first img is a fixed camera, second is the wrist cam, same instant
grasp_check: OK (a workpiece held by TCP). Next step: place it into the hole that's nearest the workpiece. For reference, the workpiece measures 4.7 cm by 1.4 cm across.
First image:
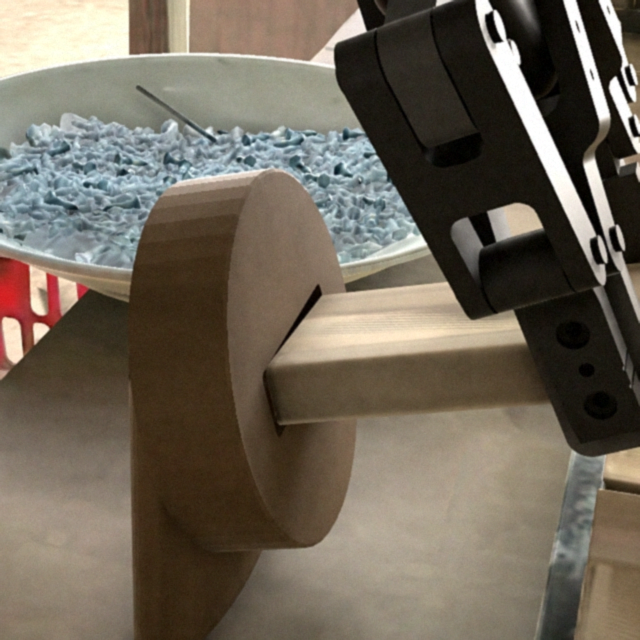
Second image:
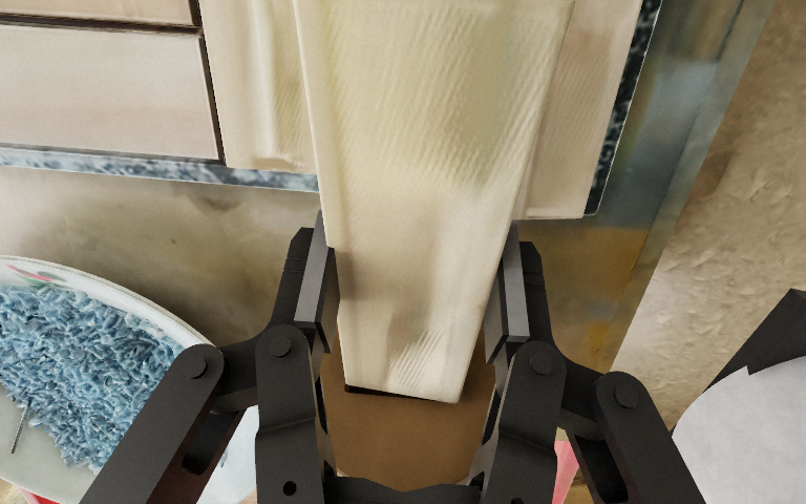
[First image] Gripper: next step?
Twist the workpiece 4.9 degrees counterclockwise, as seen from its rear end. Then push it straight in.

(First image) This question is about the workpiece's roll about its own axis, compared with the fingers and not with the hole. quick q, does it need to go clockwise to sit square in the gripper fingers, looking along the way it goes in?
no

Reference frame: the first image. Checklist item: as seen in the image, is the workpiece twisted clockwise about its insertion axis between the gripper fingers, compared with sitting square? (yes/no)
Yes
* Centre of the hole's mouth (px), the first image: (299, 356)
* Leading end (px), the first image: (301, 356)
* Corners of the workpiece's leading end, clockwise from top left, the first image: (322, 293), (333, 346), (277, 427), (263, 368)
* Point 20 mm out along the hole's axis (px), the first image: (383, 348)
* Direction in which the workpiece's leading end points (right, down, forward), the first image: [-0.94, 0.10, 0.32]
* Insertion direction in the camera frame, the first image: [-0.94, 0.09, 0.32]
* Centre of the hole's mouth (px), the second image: (404, 379)
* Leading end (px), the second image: (403, 378)
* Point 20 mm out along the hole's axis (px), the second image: (406, 355)
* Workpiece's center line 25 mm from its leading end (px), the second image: (406, 347)
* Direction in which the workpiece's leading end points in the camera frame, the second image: [-0.03, 0.69, 0.73]
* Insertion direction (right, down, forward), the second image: [-0.04, 0.69, 0.73]
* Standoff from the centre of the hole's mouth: 0.2 mm
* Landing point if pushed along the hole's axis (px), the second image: (403, 379)
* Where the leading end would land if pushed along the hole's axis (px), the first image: (300, 356)
